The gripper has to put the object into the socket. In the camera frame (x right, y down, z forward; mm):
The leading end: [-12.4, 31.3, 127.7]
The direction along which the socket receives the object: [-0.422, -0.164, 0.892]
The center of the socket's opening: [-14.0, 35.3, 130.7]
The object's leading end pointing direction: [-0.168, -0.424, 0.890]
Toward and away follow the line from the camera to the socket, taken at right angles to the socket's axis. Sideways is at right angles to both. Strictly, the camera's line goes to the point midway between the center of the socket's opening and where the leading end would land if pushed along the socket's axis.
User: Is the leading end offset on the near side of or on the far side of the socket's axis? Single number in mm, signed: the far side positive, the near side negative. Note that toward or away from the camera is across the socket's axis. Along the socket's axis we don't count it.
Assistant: -3.4
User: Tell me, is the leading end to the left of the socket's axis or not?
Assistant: no
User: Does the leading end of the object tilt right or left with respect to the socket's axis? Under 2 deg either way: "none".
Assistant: right
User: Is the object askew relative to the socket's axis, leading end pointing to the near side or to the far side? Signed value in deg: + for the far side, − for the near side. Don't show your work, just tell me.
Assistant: -4
